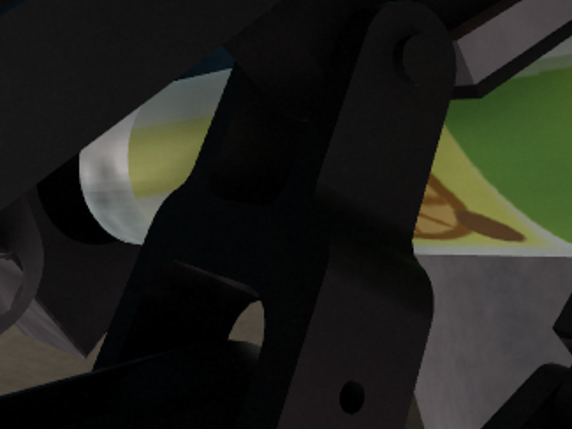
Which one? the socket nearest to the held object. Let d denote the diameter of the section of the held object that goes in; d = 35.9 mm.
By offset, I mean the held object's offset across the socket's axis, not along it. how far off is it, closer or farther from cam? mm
farther, 3 mm

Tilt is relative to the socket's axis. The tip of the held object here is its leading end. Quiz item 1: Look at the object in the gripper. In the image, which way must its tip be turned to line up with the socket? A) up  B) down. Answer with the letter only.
A

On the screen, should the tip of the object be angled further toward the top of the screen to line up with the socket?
Yes

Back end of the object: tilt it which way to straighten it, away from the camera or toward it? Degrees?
Toward the camera, 3°

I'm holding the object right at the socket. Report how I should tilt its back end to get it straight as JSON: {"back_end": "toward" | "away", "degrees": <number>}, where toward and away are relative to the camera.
{"back_end": "toward", "degrees": 3}
